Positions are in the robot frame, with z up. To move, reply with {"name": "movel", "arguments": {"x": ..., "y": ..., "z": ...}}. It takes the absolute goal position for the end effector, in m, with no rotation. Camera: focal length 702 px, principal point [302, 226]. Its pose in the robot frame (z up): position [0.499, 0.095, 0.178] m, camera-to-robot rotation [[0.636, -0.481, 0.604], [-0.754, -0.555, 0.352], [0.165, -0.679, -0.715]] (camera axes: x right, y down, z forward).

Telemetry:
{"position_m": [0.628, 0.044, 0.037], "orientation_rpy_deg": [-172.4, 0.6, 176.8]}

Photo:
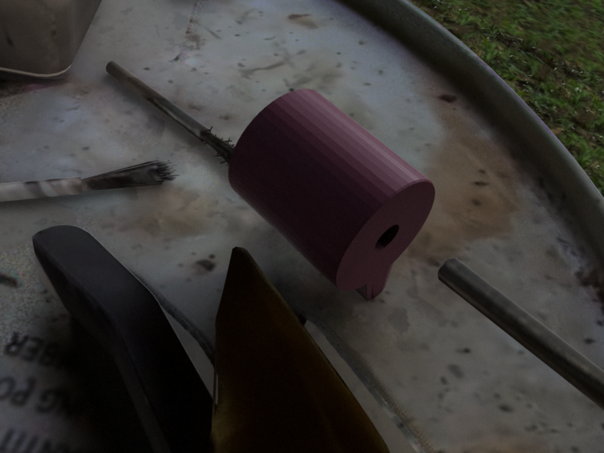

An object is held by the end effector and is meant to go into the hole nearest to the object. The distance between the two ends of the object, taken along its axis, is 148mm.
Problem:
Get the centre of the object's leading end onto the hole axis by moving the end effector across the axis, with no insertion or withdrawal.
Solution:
{"name": "movel", "arguments": {"x": 0.629, "y": 0.044, "z": 0.029}}

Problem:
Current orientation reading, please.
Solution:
[-172.4, 0.6, 176.8]
